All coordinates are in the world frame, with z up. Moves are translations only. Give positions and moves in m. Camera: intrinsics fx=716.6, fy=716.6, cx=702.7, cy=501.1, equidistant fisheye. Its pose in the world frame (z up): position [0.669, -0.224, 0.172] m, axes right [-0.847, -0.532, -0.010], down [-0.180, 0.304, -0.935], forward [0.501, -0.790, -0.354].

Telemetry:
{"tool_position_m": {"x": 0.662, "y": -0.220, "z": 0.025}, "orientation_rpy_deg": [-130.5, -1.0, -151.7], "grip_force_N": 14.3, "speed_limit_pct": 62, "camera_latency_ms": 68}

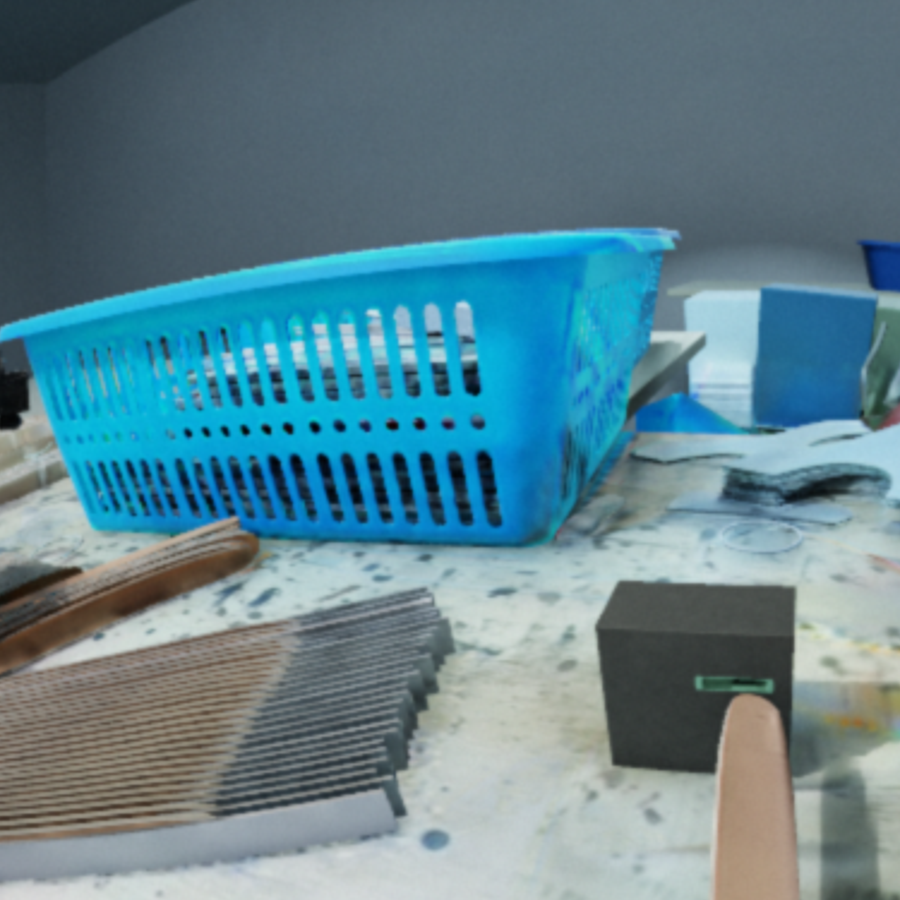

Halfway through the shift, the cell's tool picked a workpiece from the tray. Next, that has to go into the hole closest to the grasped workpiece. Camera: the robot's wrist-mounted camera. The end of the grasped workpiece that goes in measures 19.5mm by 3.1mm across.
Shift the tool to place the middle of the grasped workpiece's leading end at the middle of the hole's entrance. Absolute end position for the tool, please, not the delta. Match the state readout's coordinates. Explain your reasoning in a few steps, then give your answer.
Now at {"x": 0.662, "y": -0.220, "z": 0.025}
Move by {"x": 0.010, "y": -0.004, "z": -0.001}
x: 0.662 + 0.010 = 0.672
y: -0.220 - 0.004 = -0.224
z: 0.025 - 0.001 = 0.024
So: {"x": 0.672, "y": -0.224, "z": 0.024}
